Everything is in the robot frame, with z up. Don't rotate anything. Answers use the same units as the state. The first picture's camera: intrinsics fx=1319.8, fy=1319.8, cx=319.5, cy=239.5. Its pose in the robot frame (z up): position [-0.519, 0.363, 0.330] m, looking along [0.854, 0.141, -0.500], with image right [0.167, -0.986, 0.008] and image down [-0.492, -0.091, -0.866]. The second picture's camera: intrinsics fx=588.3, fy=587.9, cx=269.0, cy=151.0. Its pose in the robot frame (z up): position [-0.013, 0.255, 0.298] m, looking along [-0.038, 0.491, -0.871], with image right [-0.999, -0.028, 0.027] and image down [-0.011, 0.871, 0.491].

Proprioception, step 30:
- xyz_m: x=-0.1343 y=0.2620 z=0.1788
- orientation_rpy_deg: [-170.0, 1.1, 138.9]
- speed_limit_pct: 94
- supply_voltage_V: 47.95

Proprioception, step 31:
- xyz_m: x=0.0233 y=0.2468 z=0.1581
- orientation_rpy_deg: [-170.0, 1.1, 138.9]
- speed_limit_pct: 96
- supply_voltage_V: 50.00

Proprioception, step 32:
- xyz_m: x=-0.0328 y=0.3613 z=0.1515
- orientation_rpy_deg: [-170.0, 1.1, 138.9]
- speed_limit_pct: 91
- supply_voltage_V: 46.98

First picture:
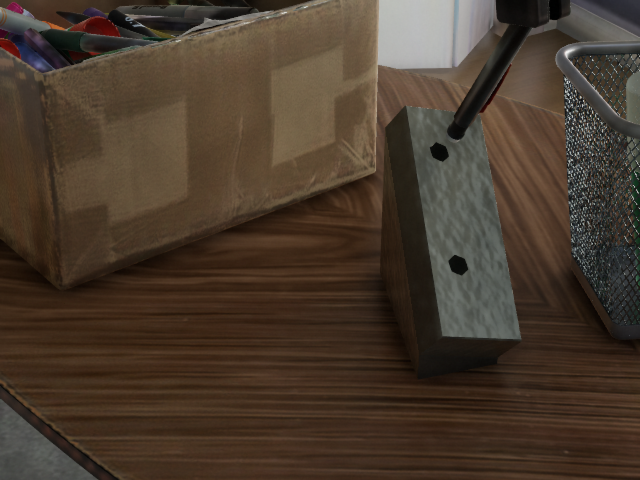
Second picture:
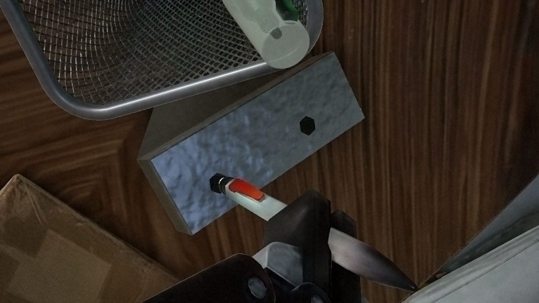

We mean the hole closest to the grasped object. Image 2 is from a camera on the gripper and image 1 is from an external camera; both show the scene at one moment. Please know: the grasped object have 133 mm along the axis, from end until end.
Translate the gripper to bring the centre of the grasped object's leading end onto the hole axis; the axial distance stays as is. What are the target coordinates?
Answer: x=-0.0343 y=0.3616 z=0.1508
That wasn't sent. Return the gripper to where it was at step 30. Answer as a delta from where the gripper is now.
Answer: x=-0.1015 y=-0.0993 z=0.0273
